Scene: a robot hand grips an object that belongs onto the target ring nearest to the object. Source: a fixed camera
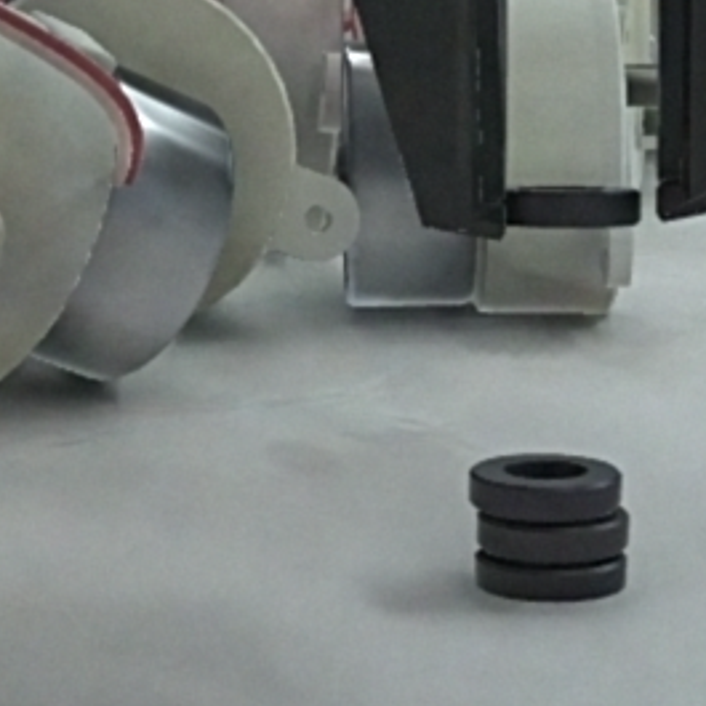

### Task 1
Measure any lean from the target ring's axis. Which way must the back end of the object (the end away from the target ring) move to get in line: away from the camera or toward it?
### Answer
Toward it

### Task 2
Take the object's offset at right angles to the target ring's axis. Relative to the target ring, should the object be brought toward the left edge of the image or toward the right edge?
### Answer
It should be brought toward the left edge.

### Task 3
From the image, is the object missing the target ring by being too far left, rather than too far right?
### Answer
No

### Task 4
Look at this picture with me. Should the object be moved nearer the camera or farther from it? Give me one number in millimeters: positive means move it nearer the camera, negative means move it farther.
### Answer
-2.4 mm

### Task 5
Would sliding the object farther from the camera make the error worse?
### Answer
No
